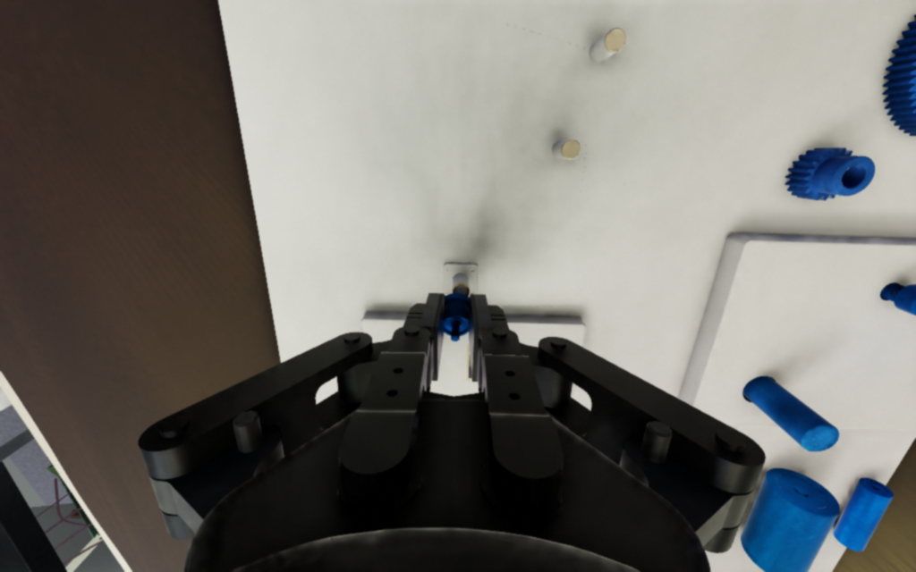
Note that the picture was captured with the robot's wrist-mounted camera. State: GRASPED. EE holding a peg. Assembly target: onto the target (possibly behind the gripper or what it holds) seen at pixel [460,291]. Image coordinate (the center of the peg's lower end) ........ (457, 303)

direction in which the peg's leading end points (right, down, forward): [0.03, -0.66, 0.75]
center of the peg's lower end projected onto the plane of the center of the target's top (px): (457, 300)
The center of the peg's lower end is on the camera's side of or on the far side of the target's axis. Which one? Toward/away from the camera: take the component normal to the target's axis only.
far side
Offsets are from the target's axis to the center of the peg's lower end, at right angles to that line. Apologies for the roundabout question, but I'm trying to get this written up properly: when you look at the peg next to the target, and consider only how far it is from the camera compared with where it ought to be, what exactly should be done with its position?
Move it closer to the camera
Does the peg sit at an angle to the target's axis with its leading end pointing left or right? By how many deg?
right, 1°
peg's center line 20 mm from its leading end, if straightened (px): (456, 322)
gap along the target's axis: 3 mm
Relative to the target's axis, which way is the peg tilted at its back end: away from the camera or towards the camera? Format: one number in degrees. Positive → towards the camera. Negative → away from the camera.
-20
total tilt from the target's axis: 20°
